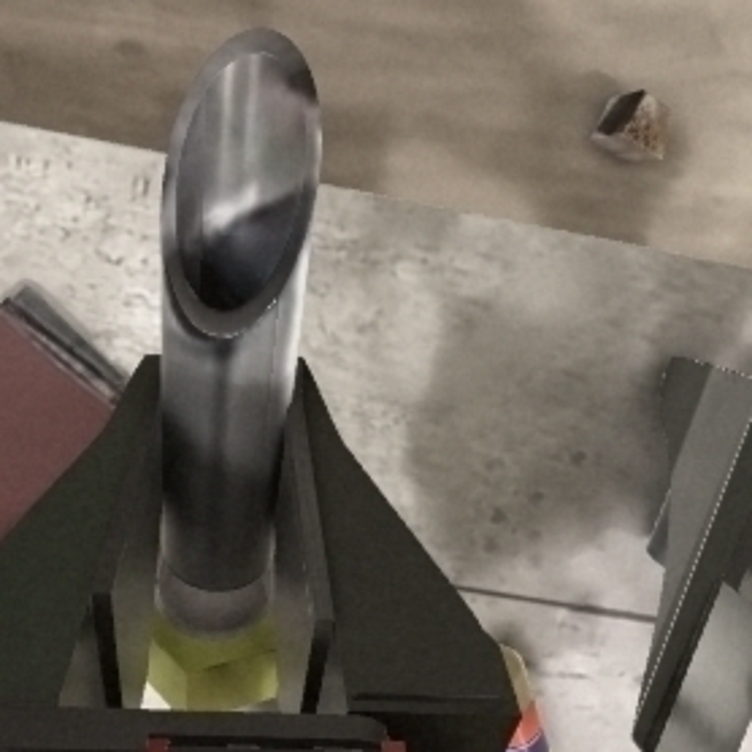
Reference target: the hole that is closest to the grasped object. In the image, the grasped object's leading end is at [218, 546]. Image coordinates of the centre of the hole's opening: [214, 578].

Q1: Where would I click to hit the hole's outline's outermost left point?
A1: [158, 575]

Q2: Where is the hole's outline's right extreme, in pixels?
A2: [271, 582]

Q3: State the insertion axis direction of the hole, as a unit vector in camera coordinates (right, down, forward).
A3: [-0.08, 0.71, 0.70]

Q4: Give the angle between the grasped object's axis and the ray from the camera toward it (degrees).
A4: 41 deg

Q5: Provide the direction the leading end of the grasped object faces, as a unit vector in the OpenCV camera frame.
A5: [-0.07, 0.83, 0.55]

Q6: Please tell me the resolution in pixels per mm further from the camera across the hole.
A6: 3.8

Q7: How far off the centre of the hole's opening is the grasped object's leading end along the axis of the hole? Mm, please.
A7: 16 mm

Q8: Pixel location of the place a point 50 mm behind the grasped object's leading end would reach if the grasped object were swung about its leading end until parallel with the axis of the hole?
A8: [228, 406]

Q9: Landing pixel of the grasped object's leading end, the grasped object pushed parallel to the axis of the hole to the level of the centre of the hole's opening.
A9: [215, 579]

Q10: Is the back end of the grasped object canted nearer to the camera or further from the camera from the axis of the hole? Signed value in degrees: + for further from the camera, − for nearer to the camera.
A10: 11

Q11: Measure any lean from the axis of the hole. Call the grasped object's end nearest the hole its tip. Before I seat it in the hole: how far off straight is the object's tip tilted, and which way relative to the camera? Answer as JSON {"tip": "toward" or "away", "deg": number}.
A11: {"tip": "toward", "deg": 11}
